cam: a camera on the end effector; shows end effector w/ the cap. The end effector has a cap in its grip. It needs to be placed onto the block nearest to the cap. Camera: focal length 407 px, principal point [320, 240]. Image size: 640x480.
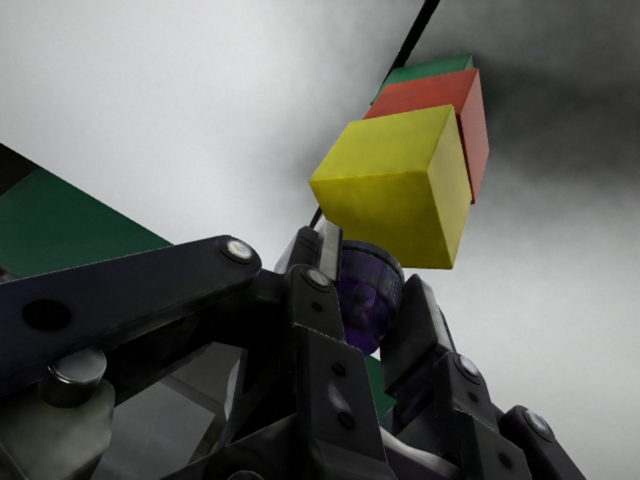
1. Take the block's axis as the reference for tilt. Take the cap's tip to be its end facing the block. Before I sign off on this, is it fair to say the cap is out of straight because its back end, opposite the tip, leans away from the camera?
No
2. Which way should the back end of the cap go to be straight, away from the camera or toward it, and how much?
Away from the camera, 6.7 degrees.
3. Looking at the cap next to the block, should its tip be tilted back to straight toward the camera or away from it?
Its tip should be tilted back toward the camera.
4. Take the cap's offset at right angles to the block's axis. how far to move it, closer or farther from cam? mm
farther, 6.2 mm
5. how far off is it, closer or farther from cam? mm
closer, 6.2 mm
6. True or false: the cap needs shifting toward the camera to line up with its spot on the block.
False
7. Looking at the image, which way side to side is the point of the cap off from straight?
Left
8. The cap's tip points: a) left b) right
a
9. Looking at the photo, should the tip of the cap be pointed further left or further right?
It should be pointed further right.
